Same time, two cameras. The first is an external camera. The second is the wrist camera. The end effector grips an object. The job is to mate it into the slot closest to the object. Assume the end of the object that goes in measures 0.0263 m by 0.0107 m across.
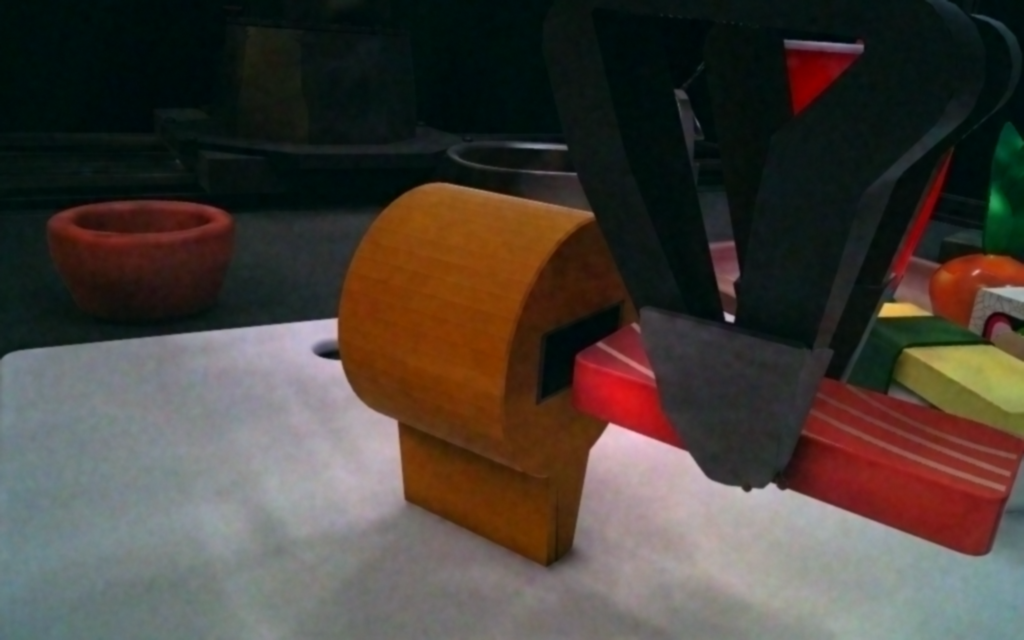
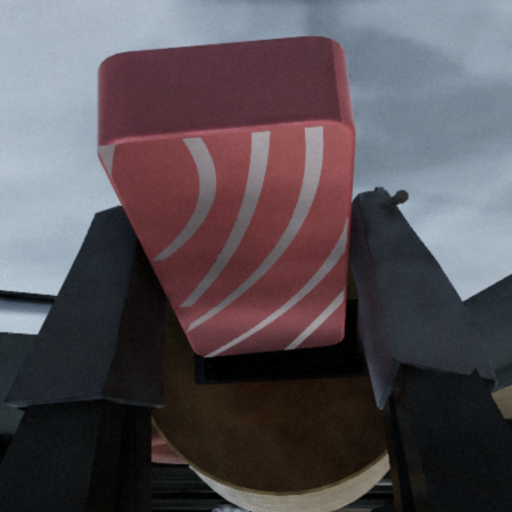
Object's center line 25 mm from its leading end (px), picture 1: (714, 398)
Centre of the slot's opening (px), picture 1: (582, 349)
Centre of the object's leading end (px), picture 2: (268, 324)
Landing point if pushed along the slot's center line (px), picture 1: (587, 357)

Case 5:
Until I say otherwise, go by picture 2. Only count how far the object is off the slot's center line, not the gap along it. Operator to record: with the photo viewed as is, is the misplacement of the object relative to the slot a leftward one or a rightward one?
Leftward

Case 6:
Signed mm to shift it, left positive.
-2.0 mm
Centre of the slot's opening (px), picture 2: (283, 341)

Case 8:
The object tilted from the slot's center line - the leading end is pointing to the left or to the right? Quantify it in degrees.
0°

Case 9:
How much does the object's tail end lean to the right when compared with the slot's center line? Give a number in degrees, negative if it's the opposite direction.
0
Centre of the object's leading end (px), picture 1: (600, 361)
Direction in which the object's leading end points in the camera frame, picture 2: [0.02, 0.37, 0.93]
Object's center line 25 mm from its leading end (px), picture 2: (257, 272)

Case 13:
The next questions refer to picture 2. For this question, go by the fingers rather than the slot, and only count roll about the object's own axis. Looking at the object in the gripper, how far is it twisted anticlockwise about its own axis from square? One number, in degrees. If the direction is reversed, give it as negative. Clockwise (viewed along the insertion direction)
2
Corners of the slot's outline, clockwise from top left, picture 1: (546, 336), (620, 304), (614, 360), (540, 399)
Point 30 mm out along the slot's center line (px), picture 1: (721, 391)
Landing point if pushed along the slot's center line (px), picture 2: (269, 329)

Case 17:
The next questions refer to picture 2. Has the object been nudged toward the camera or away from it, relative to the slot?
Away from it

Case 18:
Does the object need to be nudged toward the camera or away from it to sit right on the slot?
Toward it
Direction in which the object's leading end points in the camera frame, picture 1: [-0.81, -0.26, 0.53]

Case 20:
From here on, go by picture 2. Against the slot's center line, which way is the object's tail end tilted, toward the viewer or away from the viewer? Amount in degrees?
1° away

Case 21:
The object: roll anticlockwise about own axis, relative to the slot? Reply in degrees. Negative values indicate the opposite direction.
3

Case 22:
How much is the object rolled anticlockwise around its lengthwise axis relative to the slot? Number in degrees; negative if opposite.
3

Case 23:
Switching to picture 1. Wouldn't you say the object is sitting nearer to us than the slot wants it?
No

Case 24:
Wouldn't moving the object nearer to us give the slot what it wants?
Yes
